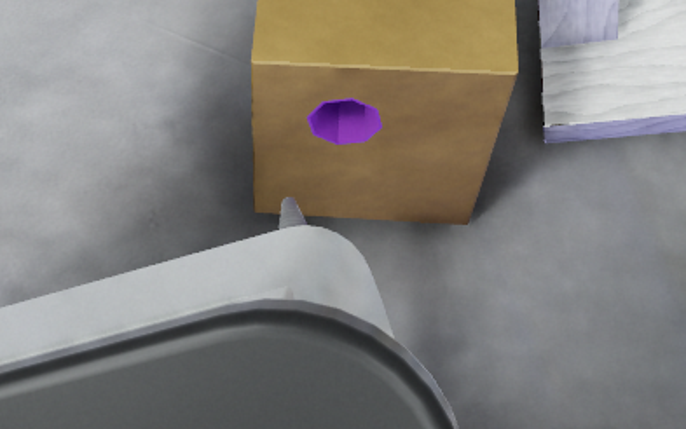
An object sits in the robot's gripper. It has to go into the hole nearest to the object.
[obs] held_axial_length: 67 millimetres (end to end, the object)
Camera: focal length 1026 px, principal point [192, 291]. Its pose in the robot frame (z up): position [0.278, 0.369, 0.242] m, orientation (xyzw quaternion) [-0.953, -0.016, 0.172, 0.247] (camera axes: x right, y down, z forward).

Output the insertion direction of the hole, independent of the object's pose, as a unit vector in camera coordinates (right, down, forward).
[0.11, -0.88, 0.47]
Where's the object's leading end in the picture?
[288, 199]
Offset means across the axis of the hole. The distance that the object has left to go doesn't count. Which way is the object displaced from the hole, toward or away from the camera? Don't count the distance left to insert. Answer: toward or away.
toward
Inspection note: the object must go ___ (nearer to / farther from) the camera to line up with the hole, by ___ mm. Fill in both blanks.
Farther from, 7 mm
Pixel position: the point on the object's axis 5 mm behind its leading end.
[291, 218]
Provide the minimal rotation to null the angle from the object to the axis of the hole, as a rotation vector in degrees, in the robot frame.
[0, 0, -12]
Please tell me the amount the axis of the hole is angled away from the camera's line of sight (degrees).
52°
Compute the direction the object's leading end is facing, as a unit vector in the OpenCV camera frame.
[-0.09, -0.85, 0.52]
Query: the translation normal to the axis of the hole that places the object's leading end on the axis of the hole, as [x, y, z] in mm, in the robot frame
[9.4, 0.1, -9.8]
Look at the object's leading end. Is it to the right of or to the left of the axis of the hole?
Left
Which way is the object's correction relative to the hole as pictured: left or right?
Right
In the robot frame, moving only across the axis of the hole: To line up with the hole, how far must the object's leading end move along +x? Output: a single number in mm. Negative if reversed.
9
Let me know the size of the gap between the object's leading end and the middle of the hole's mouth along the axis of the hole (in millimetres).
27 mm
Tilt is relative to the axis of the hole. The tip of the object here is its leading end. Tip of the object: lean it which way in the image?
Right
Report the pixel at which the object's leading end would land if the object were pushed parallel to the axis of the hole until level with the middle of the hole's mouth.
[296, 101]
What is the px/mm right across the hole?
4.3
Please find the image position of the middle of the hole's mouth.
[344, 122]
